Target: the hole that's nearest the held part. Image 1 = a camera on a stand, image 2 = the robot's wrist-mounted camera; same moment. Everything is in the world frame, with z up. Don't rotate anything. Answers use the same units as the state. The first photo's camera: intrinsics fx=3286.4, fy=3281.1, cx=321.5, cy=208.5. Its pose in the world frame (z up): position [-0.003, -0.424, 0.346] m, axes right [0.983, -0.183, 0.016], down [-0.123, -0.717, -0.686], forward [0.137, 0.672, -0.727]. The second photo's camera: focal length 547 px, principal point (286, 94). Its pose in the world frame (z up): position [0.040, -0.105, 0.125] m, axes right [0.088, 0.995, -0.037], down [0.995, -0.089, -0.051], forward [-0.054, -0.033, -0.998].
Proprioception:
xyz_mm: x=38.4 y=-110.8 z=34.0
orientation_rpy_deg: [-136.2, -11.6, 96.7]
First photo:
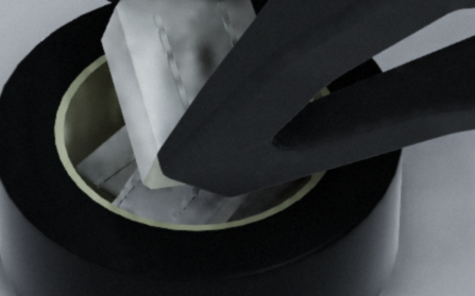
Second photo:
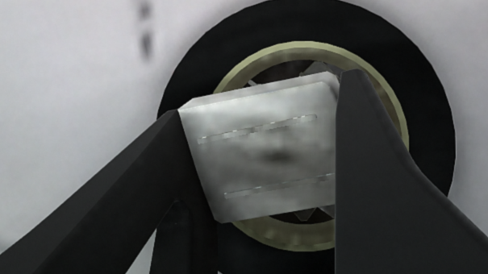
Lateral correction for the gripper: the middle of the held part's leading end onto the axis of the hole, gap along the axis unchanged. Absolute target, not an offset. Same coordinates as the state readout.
x=40.4 y=-107.6 z=34.0
